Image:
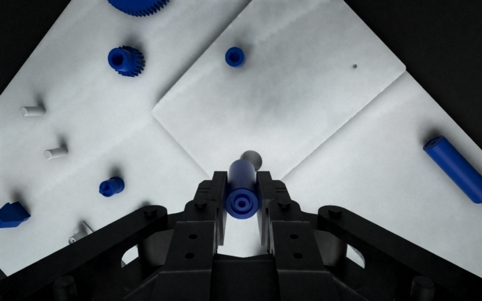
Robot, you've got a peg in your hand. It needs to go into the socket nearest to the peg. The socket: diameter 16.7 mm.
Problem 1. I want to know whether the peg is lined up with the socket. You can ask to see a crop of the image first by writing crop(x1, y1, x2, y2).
crop(180, 130, 280, 230)
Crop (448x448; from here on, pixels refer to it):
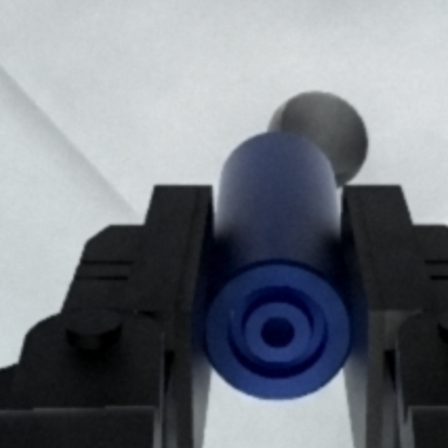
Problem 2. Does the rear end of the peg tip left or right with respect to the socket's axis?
Right
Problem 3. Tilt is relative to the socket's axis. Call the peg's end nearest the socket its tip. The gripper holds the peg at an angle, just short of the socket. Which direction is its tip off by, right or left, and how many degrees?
Left, 10 degrees
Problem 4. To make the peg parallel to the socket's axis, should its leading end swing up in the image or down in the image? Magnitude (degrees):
Down, 6°
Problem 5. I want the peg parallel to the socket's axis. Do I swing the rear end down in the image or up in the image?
Up
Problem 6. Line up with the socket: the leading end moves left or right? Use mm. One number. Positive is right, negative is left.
0
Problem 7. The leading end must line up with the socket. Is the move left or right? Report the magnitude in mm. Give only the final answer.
0 mm
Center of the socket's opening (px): (316, 141)
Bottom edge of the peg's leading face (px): (277, 240)
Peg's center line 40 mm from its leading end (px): (277, 299)
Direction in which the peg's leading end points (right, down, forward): [0.00, -0.25, 0.97]
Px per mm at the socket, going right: 6.0
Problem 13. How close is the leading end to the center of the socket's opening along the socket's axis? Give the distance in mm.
Unclear when looking along the axis: probably 18 to 41 mm. A side view would help.
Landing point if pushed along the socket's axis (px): (313, 142)
